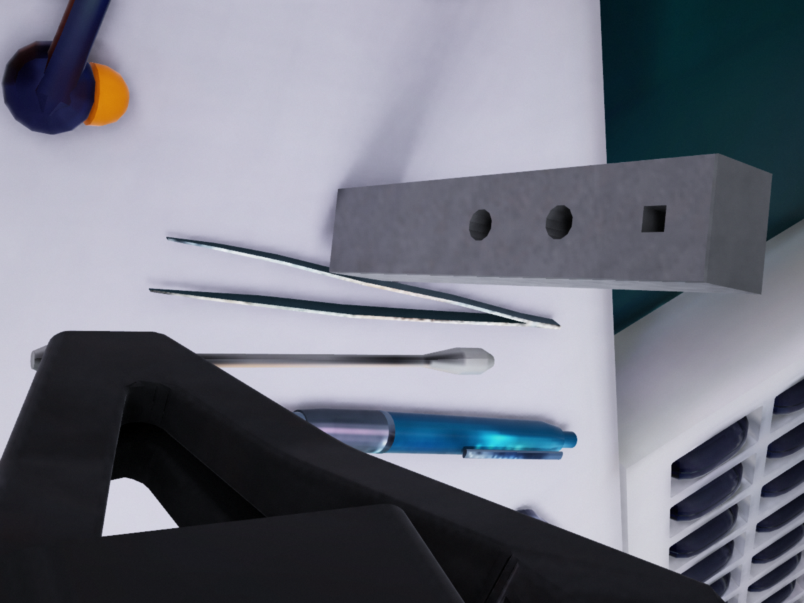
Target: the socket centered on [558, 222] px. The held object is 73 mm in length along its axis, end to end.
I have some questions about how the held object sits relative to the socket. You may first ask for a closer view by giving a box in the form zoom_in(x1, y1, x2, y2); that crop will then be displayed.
zoom_in(250, 140, 700, 590)
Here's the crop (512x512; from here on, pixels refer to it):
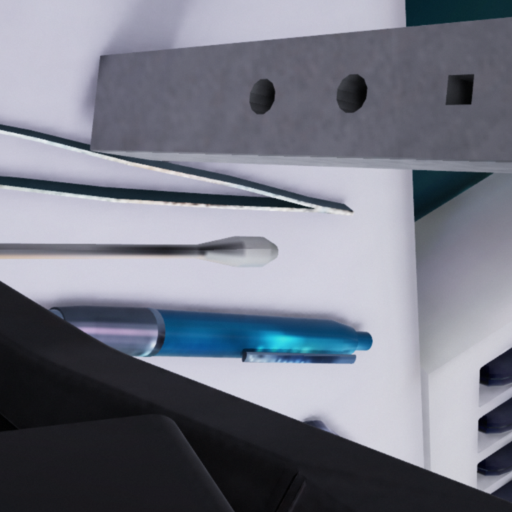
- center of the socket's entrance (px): x=351, y=93
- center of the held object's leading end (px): x=273, y=251
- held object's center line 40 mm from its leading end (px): x=28, y=251
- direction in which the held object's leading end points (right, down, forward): [0.82, 0.04, 0.57]
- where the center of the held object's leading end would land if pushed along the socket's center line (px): x=341, y=257
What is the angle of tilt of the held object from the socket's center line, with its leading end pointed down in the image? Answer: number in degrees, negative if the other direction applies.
-4
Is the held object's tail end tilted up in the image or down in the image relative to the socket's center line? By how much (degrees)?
down, 4°
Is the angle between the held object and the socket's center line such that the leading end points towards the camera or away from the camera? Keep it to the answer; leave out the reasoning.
towards
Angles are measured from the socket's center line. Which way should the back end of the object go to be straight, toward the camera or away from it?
Toward the camera, by 5°.
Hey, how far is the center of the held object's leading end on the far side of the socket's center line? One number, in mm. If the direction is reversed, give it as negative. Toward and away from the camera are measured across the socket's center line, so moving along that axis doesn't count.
-4
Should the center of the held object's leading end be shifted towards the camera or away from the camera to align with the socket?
away
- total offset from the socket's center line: 26 mm
